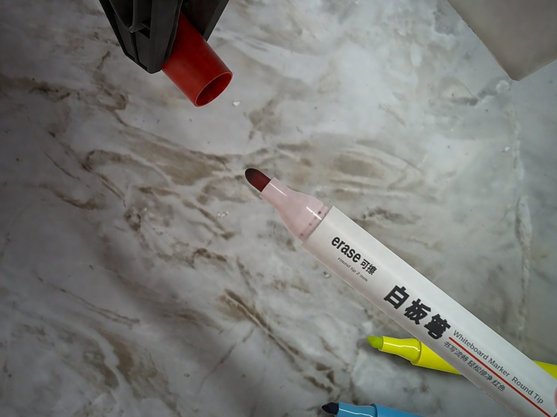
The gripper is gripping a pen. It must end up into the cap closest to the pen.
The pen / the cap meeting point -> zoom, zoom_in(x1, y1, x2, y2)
zoom_in(90, 20, 320, 250)
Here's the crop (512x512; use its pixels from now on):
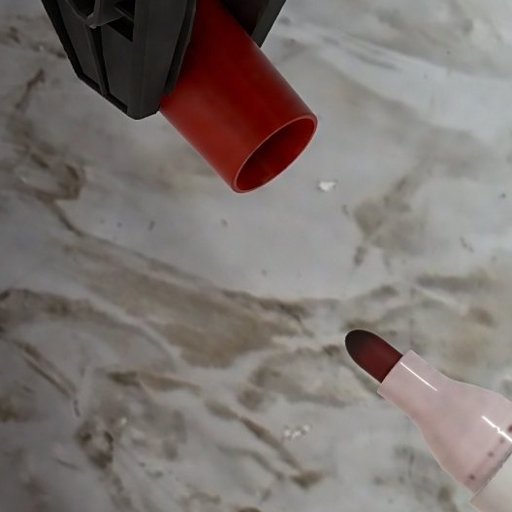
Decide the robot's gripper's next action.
Tilt the pen's tail end 11° left, pivoting on its leading end. Shift the pen 8.7 mm right and 4.7 mm to the far side. Then slide it straight in.
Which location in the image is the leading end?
(347, 334)
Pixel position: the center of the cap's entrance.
(275, 155)
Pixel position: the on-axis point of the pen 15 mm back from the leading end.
(435, 403)
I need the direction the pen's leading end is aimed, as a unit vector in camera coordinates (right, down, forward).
[-0.78, -0.62, 0.03]
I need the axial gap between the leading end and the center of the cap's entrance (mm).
26.2
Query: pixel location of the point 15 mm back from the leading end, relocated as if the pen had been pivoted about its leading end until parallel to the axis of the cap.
(420, 418)
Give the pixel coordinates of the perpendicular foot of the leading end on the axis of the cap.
(398, 295)
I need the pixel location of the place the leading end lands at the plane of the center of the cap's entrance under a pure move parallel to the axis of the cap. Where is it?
(220, 188)
